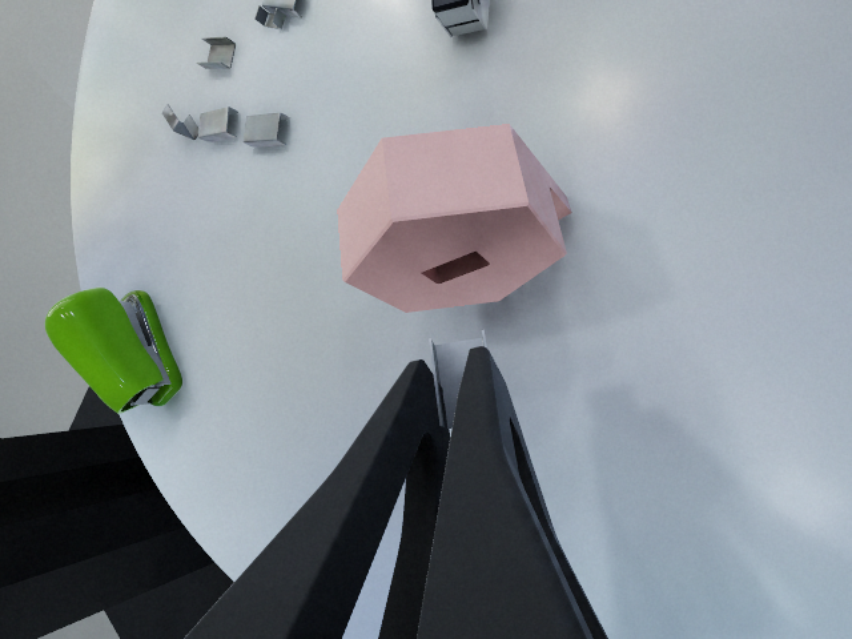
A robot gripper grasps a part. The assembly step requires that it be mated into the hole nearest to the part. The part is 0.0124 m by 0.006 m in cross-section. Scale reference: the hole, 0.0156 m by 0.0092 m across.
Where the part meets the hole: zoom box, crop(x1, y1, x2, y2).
crop(330, 190, 550, 410)
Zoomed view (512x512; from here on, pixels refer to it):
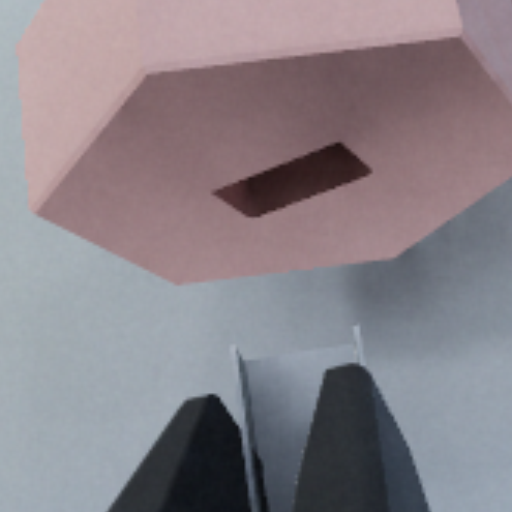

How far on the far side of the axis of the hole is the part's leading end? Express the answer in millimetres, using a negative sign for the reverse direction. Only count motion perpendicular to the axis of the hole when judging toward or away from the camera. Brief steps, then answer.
Leading end at [296, 344], hole at [293, 182]
Gap along the axis ≈ 20.2 mm
Pushed straight in, it lands at [267, 163]
Its miss has a component of 23.0 px toward the camera
Scale that way ≈ 4.39 px/mm
Offset = 23.0 / 4.39 = 5.2 mm
So: -5.2

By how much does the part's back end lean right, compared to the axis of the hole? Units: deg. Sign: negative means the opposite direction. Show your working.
Leading end at [296, 344]
10 mm back along its center line: [311, 444]
If it were straight, that would be at [313, 443]
The difference has a component of 1.4 px left
At about 10.6 px/mm, that's 1.4 / 10.6 = 0.1 mm
Its back end leans asin(0.1 / 10) = 1° that way, so its leading end points right
So: -1

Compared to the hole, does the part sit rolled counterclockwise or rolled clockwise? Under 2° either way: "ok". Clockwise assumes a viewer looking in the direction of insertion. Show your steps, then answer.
Across its leading end, its midline runs from [234, 354] to [360, 334]
Matched to the hole, that would run from [242, 360] to [354, 327]
So it's rolled about 22° clockwise
So: clockwise

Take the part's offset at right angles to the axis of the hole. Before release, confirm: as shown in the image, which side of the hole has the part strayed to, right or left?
Left

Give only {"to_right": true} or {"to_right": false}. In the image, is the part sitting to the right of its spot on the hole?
{"to_right": false}
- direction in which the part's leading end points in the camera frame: [-0.12, -0.93, 0.35]
